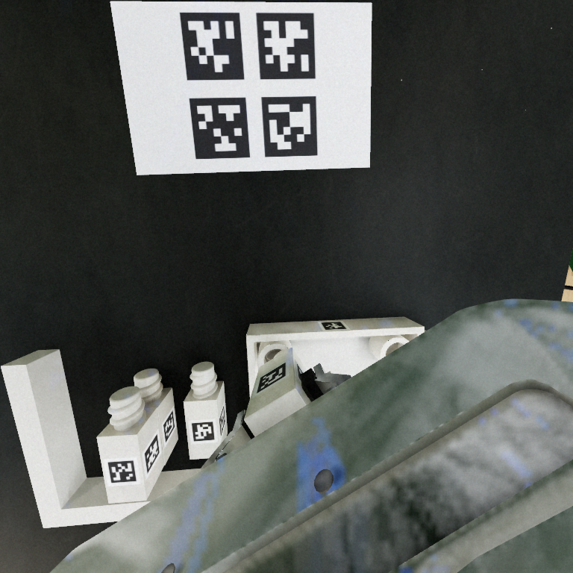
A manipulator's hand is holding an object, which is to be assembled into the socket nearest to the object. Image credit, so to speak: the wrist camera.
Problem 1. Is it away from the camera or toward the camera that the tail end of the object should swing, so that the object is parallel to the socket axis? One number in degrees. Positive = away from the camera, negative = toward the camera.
7
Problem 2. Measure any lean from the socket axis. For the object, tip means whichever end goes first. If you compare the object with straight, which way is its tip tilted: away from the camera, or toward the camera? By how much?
Away from the camera, 7 degrees
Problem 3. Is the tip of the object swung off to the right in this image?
Yes.
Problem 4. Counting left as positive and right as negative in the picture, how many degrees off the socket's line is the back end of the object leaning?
3°
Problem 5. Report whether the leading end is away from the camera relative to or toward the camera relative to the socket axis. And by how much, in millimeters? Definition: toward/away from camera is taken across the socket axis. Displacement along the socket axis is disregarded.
toward, 1.3 mm
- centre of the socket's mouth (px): (277, 361)
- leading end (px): (285, 360)
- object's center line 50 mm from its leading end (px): (285, 389)
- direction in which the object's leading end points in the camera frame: [0.00, -0.05, 1.00]
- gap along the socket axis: 2.7 mm
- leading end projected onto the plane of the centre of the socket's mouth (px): (285, 358)
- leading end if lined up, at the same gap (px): (277, 362)
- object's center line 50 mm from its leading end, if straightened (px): (290, 397)
